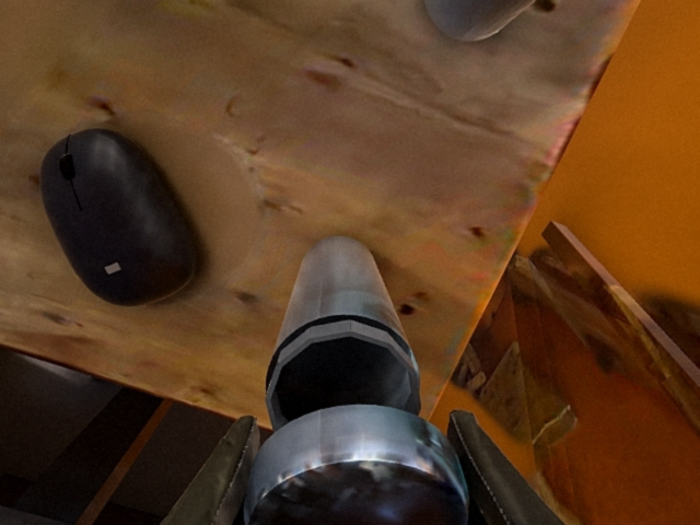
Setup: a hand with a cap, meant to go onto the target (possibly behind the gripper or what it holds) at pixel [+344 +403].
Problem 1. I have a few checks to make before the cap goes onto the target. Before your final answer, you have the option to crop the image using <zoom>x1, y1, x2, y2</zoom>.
<zoom>110, 155, 480, 525</zoom>
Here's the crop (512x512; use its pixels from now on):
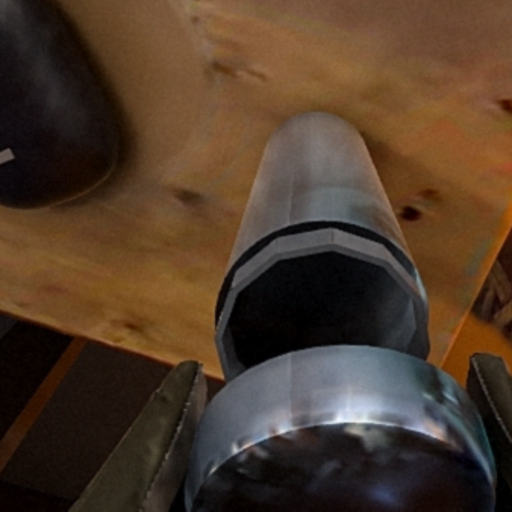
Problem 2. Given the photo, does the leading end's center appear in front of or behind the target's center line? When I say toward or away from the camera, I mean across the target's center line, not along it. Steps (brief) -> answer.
Leading end at [339, 451], target at [323, 343]
Gap along the axis ≈ 23.8 mm
Pushed straight on, it lands at [332, 359]
Its miss has a component of 15.9 px away from the viewer
Scale that way ≈ 4.48 px/mm
Offset = 15.9 / 4.48 = 3.5 mm
=> behind
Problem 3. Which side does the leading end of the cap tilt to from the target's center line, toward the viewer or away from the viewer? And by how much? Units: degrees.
toward, 13°
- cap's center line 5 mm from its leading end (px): [340, 483]
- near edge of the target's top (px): [317, 244]
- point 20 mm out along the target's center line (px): [326, 416]
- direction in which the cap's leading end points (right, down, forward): [-0.04, -0.45, 0.89]
